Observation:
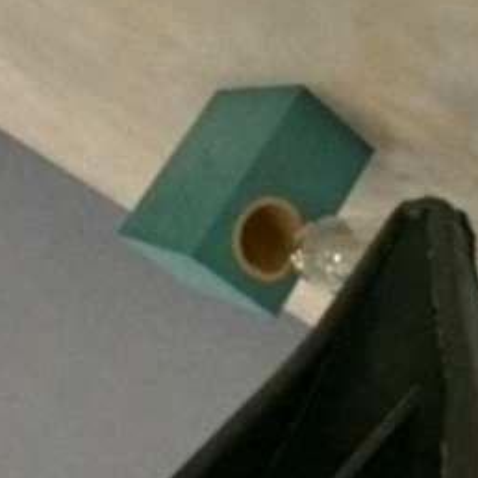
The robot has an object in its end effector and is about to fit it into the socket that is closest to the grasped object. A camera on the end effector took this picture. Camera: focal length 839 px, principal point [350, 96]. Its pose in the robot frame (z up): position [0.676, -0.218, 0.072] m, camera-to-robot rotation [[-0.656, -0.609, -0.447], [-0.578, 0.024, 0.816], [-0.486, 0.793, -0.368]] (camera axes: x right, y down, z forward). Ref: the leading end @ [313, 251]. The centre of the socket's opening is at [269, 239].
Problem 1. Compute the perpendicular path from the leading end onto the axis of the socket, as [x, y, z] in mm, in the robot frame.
[-5.8, 0.0, -2.6]

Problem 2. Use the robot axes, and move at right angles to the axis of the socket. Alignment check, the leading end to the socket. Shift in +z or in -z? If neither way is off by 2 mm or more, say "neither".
-z

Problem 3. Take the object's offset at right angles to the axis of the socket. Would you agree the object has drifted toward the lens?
Yes

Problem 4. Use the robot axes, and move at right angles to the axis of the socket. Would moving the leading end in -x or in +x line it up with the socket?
-x

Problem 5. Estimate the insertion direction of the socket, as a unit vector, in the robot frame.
[0.00, 1.00, 0.00]

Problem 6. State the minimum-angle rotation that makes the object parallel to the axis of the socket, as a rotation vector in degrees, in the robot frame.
[-5, 0, -1]

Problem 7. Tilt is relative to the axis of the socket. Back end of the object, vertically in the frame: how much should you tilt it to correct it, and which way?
5°, down

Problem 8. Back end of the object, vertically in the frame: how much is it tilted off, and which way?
5°, up

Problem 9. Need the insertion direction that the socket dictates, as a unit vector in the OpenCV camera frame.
[-0.58, 0.02, 0.82]

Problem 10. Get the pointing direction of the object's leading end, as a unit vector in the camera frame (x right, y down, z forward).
[-0.61, 0.10, 0.79]

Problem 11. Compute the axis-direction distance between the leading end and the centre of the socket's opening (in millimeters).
29 mm

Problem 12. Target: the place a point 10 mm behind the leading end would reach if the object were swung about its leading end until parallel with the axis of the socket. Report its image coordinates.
[341, 258]

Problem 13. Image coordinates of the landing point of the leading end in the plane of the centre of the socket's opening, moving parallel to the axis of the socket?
[245, 235]
